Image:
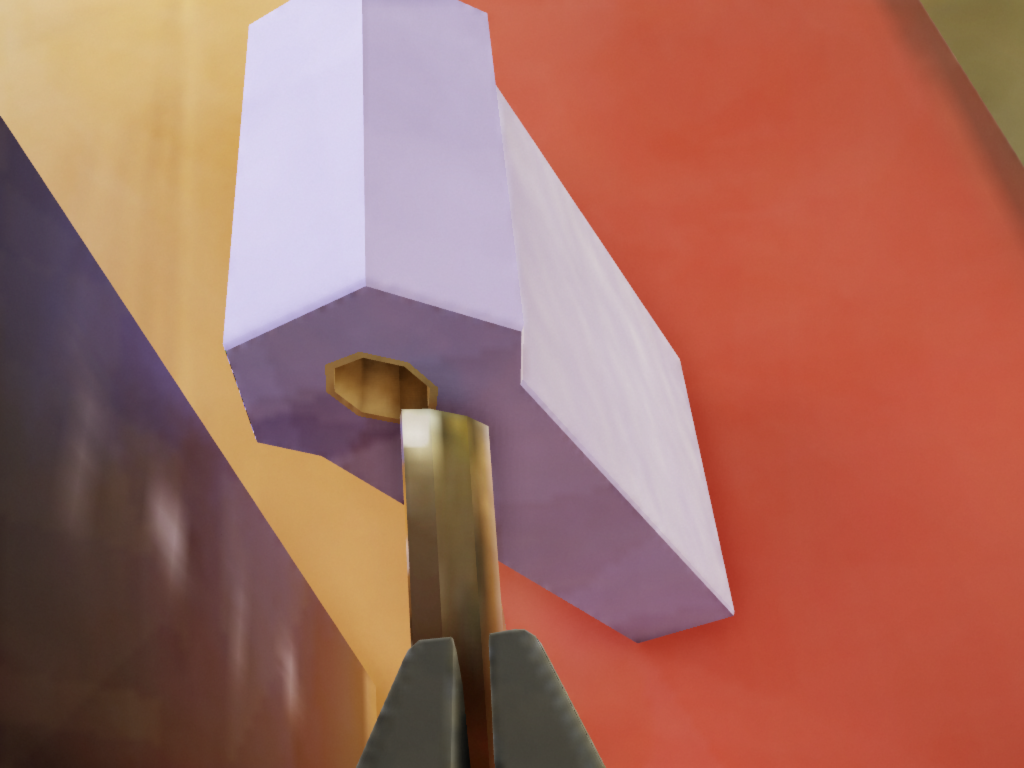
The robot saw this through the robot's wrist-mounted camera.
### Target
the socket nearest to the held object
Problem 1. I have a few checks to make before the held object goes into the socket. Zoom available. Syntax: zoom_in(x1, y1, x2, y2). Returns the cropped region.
zoom_in(170, 258, 680, 768)
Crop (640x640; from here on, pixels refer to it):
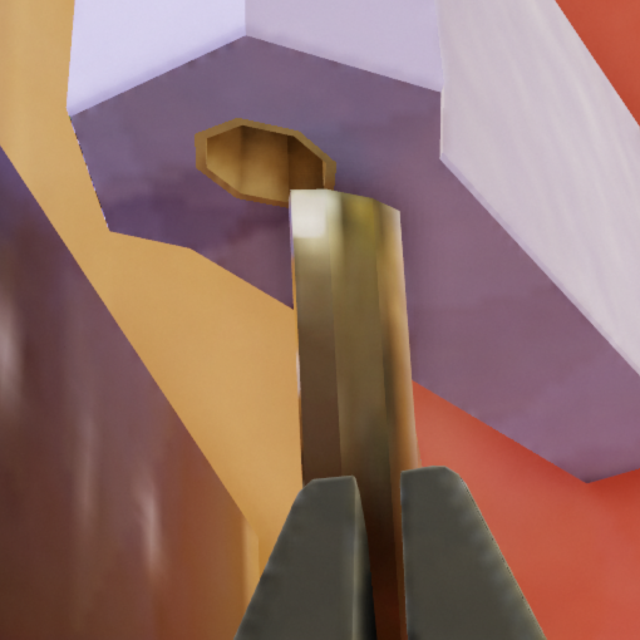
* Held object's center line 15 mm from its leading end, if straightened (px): [355, 397]
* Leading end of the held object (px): [343, 197]
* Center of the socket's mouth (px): [266, 165]
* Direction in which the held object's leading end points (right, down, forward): [-0.08, -0.95, 0.29]
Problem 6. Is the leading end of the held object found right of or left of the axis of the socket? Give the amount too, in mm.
Right, 5.2 mm
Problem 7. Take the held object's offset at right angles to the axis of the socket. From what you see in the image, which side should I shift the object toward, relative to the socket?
The left
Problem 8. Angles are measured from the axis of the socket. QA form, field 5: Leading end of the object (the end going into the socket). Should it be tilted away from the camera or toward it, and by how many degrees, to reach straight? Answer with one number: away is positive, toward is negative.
18°
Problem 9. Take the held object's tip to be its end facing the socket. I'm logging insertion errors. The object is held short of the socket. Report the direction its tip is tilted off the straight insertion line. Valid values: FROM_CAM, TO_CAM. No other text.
TO_CAM
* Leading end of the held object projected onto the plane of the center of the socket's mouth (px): [341, 161]
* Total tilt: 18°
